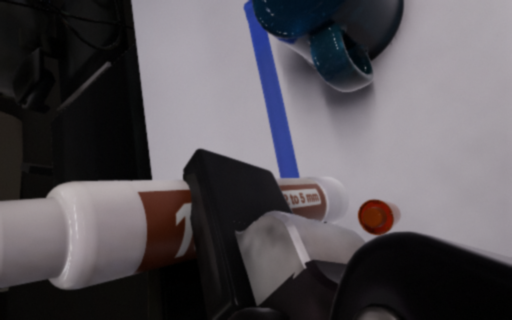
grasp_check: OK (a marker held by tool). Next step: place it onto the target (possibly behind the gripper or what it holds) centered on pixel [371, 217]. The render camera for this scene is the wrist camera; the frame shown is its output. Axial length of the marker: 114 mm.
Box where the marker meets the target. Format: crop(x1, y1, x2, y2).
crop(240, 100, 410, 270)
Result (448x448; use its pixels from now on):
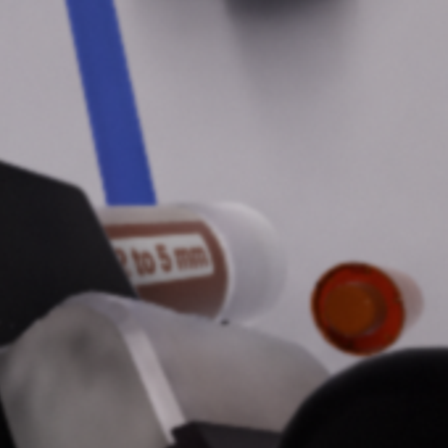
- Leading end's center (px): (229, 264)
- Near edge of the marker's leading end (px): (286, 253)
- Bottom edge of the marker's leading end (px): (242, 327)
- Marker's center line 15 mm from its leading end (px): (175, 271)
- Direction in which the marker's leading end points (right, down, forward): [0.64, 0.04, 0.77]
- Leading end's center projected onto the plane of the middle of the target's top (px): (358, 253)
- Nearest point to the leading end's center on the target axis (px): (214, 342)

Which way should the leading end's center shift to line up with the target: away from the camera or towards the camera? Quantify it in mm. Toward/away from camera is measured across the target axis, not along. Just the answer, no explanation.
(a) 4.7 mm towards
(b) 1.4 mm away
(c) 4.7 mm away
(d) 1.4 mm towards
c

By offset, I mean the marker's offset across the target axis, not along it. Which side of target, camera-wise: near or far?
Near.

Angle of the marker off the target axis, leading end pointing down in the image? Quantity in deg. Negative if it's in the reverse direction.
-1
